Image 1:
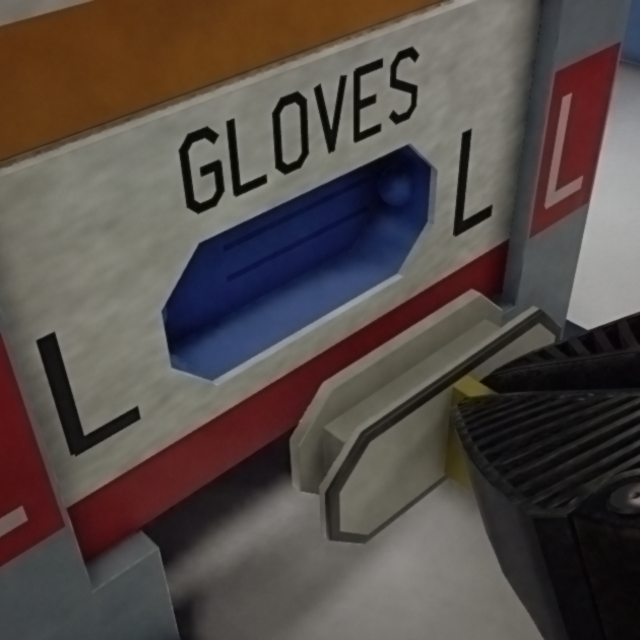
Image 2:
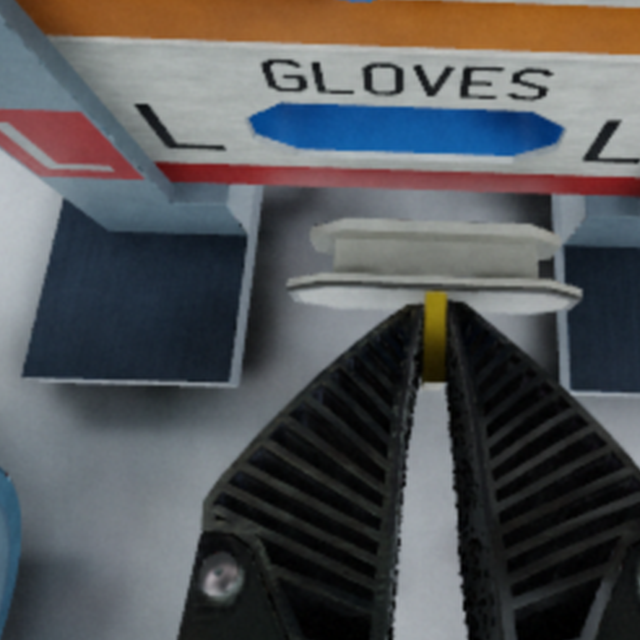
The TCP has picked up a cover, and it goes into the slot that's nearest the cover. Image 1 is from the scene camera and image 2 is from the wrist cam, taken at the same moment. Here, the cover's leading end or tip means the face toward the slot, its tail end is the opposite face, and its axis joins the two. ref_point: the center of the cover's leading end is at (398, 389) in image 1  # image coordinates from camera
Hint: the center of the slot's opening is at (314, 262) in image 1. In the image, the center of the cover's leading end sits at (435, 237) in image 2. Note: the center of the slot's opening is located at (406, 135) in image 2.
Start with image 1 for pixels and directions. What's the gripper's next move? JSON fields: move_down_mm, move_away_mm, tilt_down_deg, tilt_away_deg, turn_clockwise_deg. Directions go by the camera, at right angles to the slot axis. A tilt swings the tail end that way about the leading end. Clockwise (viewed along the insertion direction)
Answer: {"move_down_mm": -10.7, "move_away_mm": -21.3, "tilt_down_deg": 0, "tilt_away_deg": 0, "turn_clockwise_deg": 0}
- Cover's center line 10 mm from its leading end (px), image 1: (442, 417)
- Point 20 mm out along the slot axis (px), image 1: (407, 315)
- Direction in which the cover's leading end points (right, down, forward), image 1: [-0.69, -0.47, 0.55]
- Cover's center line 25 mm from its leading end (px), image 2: (432, 364)
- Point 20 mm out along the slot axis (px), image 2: (402, 241)
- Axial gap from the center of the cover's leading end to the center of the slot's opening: 13.1 mm
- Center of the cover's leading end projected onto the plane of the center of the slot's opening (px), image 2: (436, 176)
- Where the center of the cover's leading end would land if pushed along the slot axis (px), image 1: (345, 355)
